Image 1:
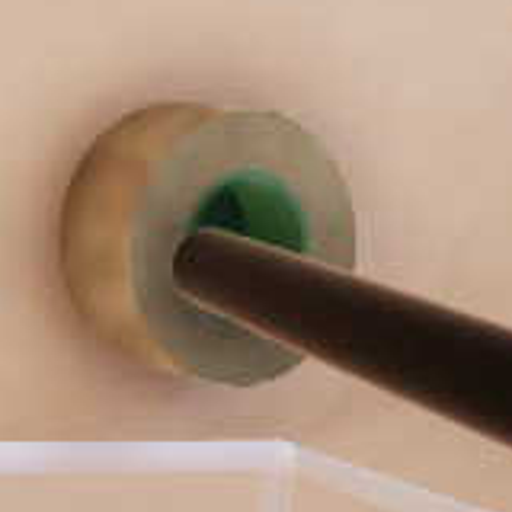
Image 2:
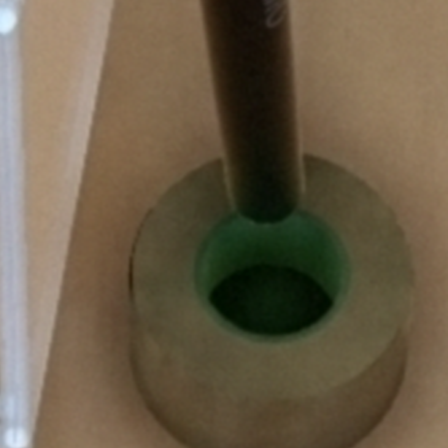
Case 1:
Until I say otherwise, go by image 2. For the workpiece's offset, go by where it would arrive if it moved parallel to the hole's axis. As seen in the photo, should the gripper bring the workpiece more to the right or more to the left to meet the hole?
It should bring it more to the right.
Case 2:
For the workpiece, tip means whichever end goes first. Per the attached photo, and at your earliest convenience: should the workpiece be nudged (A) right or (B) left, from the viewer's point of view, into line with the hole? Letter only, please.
A
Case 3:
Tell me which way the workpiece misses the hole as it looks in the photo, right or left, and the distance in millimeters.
Left, 0.7 millimeters
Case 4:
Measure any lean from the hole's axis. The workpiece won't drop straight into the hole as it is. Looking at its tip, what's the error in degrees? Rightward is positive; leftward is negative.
+5°
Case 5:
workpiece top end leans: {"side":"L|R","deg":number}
{"side":"L","deg":5}
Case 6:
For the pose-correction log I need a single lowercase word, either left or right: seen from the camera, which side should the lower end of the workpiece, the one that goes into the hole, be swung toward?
left
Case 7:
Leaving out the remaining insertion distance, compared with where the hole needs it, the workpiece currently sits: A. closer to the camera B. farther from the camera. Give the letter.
B
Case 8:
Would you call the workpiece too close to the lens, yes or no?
No
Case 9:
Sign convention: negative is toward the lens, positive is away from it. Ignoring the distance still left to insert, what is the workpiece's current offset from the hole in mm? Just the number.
6.4
